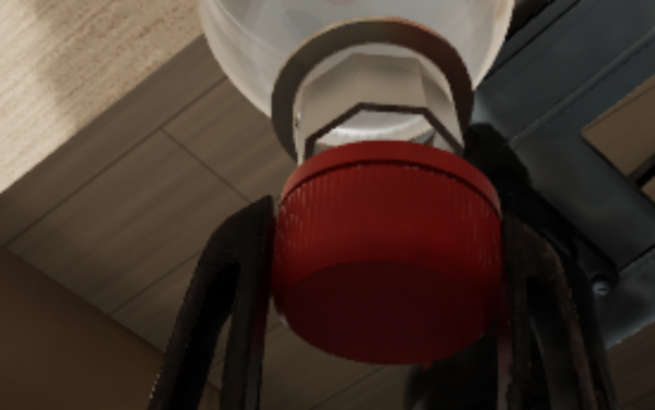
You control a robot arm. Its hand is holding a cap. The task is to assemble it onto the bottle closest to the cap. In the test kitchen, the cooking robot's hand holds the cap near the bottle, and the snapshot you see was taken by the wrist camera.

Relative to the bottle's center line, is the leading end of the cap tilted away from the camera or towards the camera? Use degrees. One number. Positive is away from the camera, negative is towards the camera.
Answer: -12

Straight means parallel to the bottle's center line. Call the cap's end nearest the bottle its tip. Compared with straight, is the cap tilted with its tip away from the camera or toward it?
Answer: It's tilted with its tip toward the camera.

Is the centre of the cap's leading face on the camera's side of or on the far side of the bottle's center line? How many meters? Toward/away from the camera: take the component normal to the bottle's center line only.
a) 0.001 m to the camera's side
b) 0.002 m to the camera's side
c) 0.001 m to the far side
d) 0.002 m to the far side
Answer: b

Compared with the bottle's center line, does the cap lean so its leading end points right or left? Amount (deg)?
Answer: 9° right

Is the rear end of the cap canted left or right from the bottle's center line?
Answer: Left

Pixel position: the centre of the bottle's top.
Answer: (381, 169)

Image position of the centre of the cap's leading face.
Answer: (390, 211)

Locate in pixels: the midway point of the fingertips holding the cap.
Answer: (388, 230)

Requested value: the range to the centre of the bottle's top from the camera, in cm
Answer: 15.0 cm

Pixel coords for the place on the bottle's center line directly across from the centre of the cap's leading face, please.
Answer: (388, 221)

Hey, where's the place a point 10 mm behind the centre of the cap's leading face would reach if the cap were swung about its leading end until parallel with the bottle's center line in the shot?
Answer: (397, 260)

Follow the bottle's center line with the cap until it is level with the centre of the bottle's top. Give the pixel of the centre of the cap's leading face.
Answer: (383, 159)
